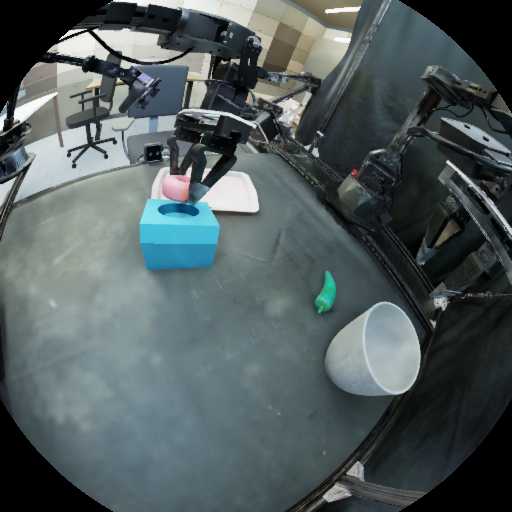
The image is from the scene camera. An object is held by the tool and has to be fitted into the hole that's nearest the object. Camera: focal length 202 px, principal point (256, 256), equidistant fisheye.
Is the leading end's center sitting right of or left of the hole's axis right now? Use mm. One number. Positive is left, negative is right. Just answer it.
-0.8
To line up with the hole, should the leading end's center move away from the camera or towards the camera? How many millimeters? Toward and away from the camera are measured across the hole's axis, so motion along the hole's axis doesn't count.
Can't tell exactly from this view: probably between 3.0 mm towards and 15.0 mm away. A closer look or another angle would help.
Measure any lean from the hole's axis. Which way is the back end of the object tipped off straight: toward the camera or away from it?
The back end is tipped toward the camera.
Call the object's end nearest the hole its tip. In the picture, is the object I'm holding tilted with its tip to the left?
Yes
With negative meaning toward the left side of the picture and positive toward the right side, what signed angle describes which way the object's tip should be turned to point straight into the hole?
+6°
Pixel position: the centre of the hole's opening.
(178, 209)
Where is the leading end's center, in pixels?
(180, 196)
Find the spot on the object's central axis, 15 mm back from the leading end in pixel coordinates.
(182, 186)
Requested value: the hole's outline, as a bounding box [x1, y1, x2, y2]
[157, 203, 199, 217]
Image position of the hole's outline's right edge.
(199, 211)
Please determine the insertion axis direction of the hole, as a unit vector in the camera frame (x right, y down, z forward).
[-0.24, 0.84, 0.48]
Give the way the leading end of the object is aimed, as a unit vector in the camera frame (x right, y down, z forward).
[-0.34, 0.81, 0.48]
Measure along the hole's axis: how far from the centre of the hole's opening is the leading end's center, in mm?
20.0 mm
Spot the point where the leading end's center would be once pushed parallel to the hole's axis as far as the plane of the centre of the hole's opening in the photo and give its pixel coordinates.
(179, 209)
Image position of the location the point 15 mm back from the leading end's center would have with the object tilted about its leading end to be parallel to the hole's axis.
(181, 186)
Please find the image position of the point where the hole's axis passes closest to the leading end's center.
(179, 196)
